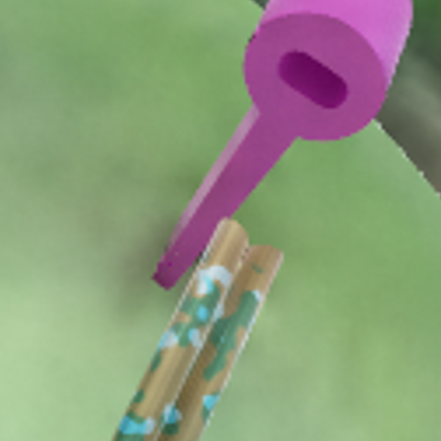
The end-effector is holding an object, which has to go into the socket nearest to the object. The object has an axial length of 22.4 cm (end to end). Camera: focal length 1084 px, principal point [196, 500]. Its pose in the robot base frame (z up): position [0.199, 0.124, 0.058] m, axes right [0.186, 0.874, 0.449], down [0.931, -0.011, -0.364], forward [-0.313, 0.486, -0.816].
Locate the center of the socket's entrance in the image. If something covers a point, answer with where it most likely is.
[312, 80]
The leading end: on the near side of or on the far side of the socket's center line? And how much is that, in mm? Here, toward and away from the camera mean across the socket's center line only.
Far side, 13 mm
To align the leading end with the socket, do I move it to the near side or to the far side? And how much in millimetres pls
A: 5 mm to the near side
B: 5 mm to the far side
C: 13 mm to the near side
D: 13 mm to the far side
C
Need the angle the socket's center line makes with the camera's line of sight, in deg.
36.7 deg
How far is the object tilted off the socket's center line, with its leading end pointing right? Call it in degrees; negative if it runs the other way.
+2.4
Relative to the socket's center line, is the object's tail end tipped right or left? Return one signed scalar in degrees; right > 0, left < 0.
-2.4
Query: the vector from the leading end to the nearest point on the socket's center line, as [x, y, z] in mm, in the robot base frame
[-2.2, -3.5, 12.6]
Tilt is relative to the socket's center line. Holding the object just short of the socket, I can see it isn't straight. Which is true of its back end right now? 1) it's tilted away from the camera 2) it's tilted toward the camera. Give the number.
1
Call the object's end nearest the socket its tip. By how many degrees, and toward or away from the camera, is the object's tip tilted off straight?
9.1 degrees, toward the camera.
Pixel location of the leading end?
[252, 238]
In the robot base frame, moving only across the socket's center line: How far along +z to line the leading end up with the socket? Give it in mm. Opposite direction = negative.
+13
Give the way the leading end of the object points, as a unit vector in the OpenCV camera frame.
[0.38, -0.84, 0.38]
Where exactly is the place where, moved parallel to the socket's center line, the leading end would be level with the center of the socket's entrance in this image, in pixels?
[295, 134]
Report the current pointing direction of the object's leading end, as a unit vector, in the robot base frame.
[-0.83, 0.53, 0.16]
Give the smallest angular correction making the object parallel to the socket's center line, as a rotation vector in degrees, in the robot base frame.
[-5, -8, 0]
